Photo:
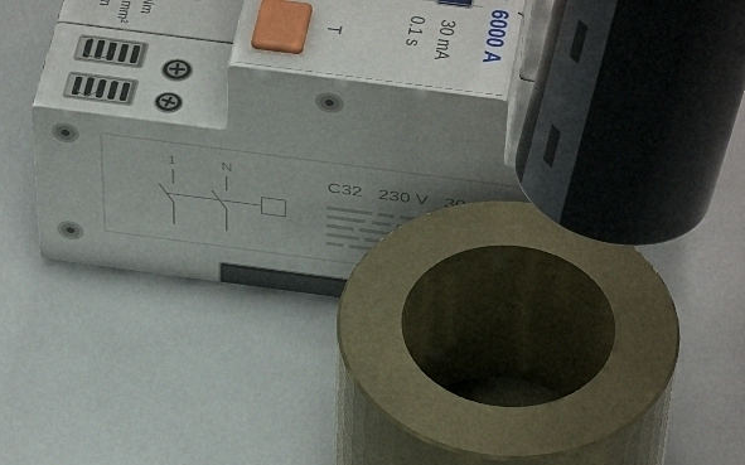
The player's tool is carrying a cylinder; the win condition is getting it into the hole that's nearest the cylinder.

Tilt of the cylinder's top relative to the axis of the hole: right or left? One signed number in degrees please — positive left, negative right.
-7

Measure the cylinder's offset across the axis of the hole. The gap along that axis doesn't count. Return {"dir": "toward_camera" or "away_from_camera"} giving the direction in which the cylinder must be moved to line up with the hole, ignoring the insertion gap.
{"dir": "toward_camera"}

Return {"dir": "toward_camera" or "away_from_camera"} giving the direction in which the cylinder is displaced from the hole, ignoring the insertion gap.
{"dir": "away_from_camera"}

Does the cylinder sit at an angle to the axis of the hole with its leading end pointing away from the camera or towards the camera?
Towards

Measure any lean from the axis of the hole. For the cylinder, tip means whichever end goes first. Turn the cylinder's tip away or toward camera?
away

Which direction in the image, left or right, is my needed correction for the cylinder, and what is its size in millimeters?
Left, 13.6 mm

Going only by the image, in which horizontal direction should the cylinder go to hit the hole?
Leftward

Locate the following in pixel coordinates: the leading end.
[611, 184]

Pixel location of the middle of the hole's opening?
[508, 324]

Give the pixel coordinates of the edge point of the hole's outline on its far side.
[516, 245]

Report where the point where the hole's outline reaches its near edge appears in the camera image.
[499, 406]

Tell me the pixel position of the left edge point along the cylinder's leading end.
[513, 165]

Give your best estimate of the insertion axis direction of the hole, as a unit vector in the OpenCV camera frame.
[0.00, 0.66, 0.75]

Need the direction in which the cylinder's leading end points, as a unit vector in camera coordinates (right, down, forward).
[-0.15, 0.75, 0.65]

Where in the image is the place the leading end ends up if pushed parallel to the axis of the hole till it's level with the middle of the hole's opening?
[597, 316]

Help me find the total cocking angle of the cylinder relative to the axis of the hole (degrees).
11
